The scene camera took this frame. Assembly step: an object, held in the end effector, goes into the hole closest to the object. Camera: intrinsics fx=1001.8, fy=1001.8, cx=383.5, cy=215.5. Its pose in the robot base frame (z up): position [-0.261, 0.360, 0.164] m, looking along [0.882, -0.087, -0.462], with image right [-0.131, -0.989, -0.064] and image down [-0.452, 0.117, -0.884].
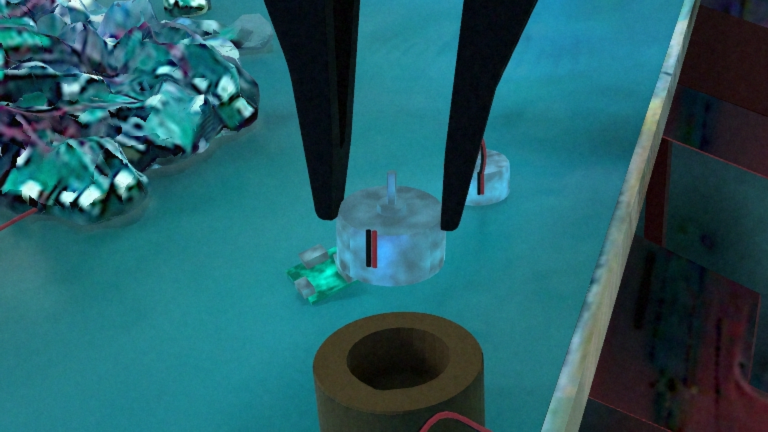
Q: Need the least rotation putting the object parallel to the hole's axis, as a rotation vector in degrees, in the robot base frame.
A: [-4, 2, 0]
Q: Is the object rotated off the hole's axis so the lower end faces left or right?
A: Left
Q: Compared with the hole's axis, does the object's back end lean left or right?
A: Right
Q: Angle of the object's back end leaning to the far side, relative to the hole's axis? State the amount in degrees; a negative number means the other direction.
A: -2
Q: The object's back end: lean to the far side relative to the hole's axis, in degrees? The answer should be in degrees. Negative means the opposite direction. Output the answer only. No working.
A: -2
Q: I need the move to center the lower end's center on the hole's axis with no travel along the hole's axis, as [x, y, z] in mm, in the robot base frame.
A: [0.3, 0.0, 0.0]
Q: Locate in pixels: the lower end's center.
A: [390, 256]
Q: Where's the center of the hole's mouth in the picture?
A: [397, 357]
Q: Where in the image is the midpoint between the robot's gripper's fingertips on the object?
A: [389, 222]
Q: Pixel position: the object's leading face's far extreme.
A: [388, 229]
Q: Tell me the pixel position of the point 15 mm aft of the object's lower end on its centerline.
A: [391, 197]
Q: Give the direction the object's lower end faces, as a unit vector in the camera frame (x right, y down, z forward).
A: [-0.01, 0.87, 0.49]
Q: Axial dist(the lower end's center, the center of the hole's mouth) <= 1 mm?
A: No
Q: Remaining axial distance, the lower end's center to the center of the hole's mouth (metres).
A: 0.028 m
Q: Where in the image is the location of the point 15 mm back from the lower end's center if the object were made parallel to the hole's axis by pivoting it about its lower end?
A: [386, 196]
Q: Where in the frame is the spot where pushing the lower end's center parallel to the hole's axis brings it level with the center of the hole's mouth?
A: [397, 358]
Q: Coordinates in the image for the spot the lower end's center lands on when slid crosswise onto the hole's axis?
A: [390, 255]
